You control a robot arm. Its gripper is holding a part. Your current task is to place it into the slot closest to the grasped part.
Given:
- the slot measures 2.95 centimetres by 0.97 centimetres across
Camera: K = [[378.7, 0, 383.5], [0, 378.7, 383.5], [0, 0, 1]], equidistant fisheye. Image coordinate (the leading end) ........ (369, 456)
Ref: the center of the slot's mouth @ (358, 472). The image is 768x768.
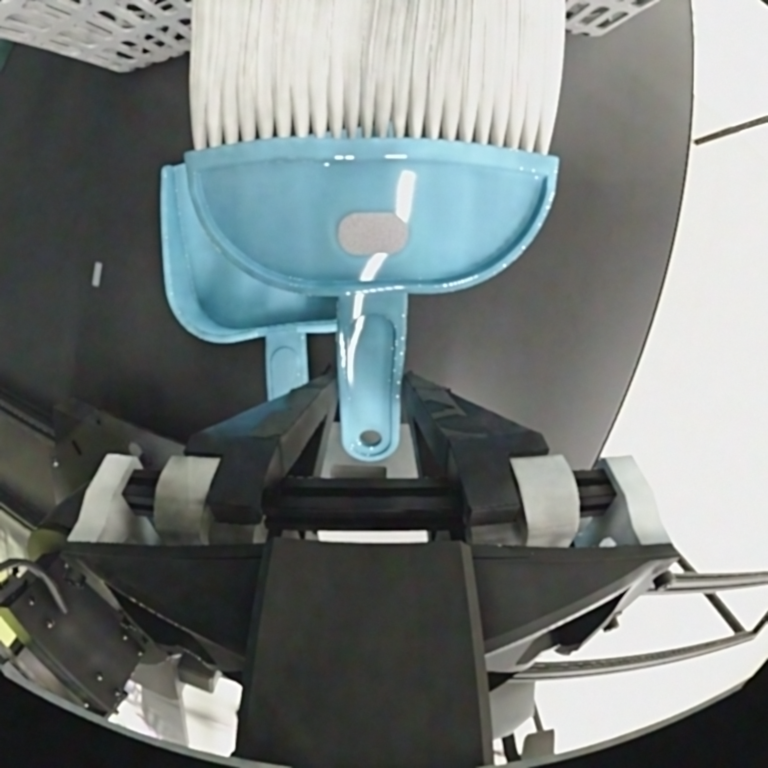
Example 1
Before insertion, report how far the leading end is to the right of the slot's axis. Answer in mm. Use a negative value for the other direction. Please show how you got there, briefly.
Leading end at (369, 456), slot at (358, 472)
Gap along the axis ≈ 13.5 mm
Pushed straight in, it lands at (369, 473)
Its miss has a component of 10.6 px to the right
Scale that way ≈ 1.93 px/mm
Offset = 10.6 / 1.93 = 5.5 mm
So: +5.5

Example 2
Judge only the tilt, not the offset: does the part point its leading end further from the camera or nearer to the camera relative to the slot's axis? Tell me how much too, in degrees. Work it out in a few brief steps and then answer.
If it were straight, the part would be seen about 40° from end-on
It's seen about 44° from end-on
Its rear end leans 44 - 40 = 4° further from the camera, so its leading end points nearer to the camera
So: 4° nearer

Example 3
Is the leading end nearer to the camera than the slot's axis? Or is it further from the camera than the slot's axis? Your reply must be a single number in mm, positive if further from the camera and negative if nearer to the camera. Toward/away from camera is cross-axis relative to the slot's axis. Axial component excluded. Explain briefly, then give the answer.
Leading end at (369, 456), slot at (358, 472)
Gap along the axis ≈ 13.5 mm
Pushed straight in, it lands at (369, 473)
Its miss has a component of 0.9 px nearer to the camera
Scale that way ≈ 1.52 px/mm
Offset = 0.9 / 1.52 = 0.6 mm
So: -0.6

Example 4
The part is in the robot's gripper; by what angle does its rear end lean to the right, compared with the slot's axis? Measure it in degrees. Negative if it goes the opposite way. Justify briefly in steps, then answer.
Leading end at (369, 456)
50 mm back along its center line: (371, 370)
If it were straight, that would be at (370, 376)
The difference has a component of 1.3 px to the right
At about 2.46 px/mm, that's 1.3 / 2.46 = 0.5 mm
Its rear end leans asin(0.5 / 50) = 1° that way, so its leading end points to the left
So: +1

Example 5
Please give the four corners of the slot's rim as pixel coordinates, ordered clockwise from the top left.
(331, 464), (386, 466), (386, 480), (329, 478)

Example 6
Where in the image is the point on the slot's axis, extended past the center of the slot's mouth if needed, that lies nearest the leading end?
(358, 455)
